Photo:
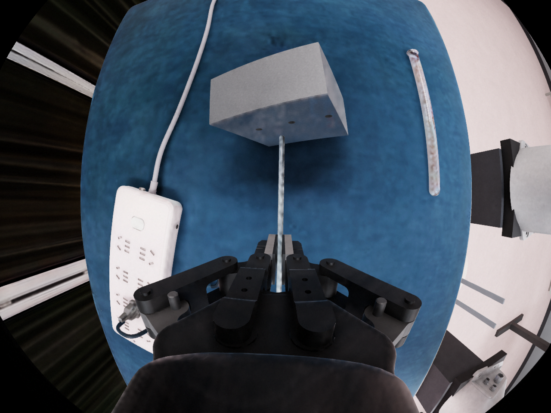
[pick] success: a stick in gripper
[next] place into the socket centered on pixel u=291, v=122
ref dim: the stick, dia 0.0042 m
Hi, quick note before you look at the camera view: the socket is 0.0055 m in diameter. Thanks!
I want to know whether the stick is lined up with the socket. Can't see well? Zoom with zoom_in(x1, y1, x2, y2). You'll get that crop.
zoom_in(230, 100, 330, 200)
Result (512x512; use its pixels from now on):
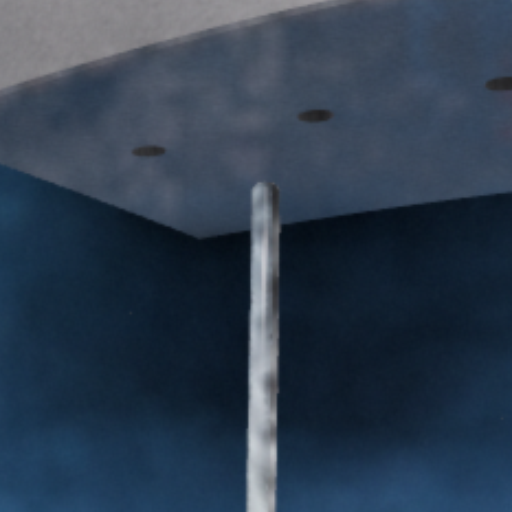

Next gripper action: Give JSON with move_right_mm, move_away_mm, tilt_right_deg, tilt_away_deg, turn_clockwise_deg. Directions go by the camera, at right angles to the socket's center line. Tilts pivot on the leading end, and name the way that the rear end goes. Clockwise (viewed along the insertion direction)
{"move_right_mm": 8.2, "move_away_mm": -8.0, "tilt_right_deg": 4, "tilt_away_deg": 4, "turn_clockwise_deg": 0}

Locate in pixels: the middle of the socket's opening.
(315, 116)

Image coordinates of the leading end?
(266, 184)

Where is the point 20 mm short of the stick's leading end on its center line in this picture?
(264, 308)

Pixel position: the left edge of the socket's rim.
(297, 117)

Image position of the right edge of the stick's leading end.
(280, 184)

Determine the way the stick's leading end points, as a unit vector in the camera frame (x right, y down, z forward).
[0.02, -1.00, 0.01]

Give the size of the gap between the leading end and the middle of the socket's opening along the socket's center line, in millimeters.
7.9 mm

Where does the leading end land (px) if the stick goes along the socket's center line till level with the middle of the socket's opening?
(262, 136)
